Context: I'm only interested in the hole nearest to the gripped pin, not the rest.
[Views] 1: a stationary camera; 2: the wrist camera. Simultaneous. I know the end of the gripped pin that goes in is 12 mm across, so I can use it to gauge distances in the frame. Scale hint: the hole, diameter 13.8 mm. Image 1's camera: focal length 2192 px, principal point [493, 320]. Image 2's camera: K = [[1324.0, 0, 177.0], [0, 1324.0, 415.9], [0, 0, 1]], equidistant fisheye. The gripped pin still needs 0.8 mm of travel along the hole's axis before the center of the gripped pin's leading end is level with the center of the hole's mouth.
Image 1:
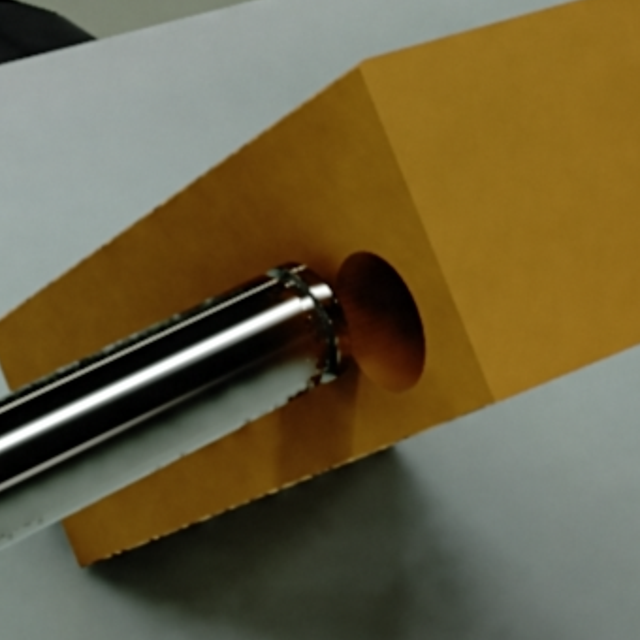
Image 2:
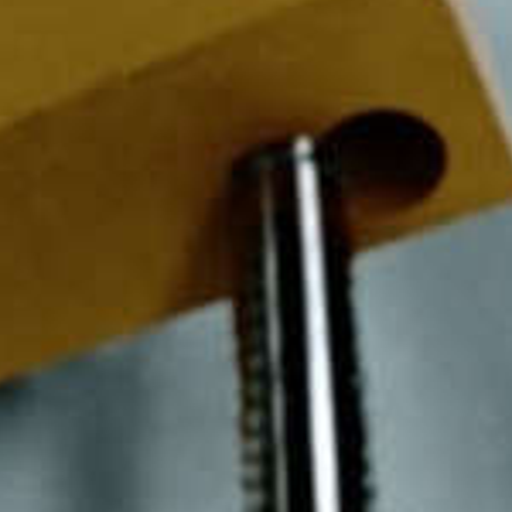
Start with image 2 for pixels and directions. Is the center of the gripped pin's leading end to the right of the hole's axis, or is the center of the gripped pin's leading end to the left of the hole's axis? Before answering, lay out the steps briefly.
Leading end at [286, 178], hole at [379, 164]
Gap along the axis ≈ 0.8 mm
Pushed straight in, it lands at [286, 173]
Its miss has a component of 93.6 px left
Scale that way ≈ 9.98 px/mm
Offset = 93.6 / 9.98 = 9.4 mm
Answer: Left
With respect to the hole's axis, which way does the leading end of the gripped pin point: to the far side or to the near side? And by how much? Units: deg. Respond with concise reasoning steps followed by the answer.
If it were straight, the gripped pin would be seen about 40° from end-on
It's seen about 46° from end-on
Its rear end leans 46 - 40 = 6° to the far side, so its leading end points to the near side
Answer: Near side, 6°
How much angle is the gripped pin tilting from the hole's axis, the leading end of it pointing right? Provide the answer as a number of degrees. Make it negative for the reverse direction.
1
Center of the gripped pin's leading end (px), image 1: [316, 317]
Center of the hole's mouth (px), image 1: [379, 322]
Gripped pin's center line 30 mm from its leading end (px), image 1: [49, 448]
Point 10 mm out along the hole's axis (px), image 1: [291, 354]
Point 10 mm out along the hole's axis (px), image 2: [390, 232]
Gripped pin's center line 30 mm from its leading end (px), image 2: [303, 431]
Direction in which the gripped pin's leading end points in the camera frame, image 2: [0.00, -0.83, 0.55]
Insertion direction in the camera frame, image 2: [0.00, -0.77, 0.64]
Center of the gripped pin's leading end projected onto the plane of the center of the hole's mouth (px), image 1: [323, 314]
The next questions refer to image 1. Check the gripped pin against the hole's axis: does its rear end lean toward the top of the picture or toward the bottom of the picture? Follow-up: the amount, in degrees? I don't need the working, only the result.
Down, 6°
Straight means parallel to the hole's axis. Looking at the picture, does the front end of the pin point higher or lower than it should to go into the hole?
higher
